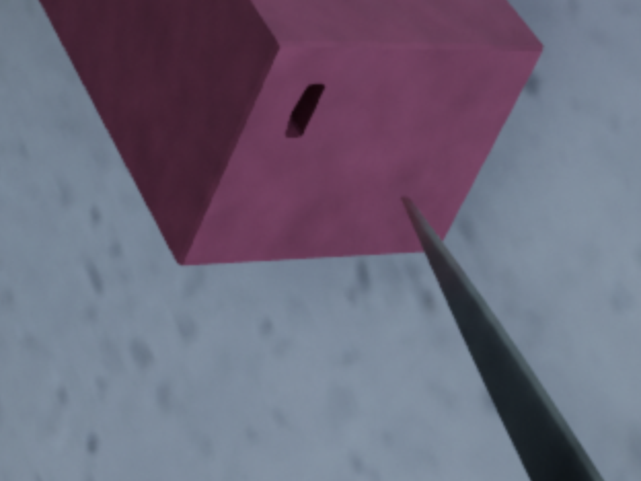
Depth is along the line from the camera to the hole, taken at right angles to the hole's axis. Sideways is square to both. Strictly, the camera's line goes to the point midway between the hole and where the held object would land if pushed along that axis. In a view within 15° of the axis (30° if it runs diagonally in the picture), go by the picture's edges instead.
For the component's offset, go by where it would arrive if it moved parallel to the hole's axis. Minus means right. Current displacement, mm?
-3 mm

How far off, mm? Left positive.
-3 mm

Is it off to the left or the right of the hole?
right

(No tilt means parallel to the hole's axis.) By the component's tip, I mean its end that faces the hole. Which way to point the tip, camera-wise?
Toward the camera.

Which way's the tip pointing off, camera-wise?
Away from the camera.

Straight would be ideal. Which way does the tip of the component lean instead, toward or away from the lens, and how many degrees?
Away from the lens, 2.6°

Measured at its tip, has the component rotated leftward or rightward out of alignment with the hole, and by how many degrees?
Rightward, 3.8°

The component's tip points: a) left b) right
b

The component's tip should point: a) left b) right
a

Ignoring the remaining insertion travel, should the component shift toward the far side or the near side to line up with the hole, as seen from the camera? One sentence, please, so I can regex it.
It should shift toward the near side.
